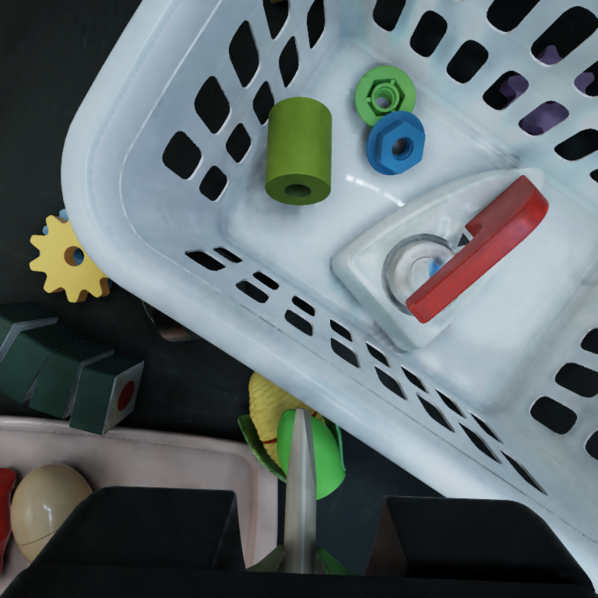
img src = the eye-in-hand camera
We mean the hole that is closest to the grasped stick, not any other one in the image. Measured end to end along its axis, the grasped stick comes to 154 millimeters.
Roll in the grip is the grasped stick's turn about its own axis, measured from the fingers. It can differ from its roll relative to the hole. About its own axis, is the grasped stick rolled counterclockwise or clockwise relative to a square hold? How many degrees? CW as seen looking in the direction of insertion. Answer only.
counterclockwise, 15.4°

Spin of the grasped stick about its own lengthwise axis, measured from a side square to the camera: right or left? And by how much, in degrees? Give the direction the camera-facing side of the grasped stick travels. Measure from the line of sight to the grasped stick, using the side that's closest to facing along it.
left, 14.8°

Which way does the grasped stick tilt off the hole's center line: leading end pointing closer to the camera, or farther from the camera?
farther

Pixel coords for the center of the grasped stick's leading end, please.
(303, 409)

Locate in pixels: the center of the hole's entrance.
(297, 191)

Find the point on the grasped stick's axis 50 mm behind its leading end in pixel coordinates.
(299, 543)

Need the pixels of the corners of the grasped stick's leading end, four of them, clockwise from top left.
(295, 407), (303, 407), (310, 410), (303, 410)

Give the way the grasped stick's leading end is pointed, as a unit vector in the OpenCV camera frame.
[0.03, -0.92, 0.38]

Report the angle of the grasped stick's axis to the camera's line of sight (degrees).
85.3°

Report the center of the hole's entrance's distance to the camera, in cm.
17.9 cm

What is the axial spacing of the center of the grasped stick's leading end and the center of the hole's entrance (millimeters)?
104 mm

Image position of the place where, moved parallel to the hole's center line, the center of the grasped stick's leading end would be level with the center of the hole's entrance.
(309, 191)

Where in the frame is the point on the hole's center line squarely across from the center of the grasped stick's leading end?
(290, 408)
